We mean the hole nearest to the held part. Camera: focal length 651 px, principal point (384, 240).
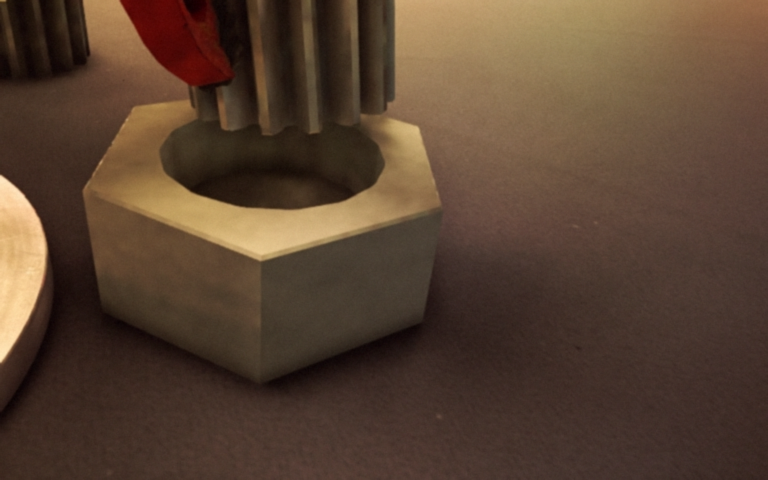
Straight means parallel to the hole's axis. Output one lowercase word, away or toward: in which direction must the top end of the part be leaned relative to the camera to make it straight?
toward

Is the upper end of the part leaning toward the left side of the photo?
Yes

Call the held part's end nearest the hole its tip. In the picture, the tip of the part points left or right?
right

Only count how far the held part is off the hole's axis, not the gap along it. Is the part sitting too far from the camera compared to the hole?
Yes

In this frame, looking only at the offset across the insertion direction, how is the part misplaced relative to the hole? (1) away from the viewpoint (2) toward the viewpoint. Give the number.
1

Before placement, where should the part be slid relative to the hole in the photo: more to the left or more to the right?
It should be slid more to the left.
